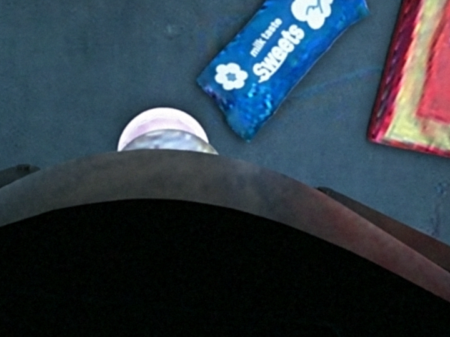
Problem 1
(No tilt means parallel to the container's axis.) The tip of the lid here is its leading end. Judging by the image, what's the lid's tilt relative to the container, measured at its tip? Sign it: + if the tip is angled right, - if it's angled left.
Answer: 6°
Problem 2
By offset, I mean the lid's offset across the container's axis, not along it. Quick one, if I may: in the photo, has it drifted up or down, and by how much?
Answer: Down, 7.5 mm
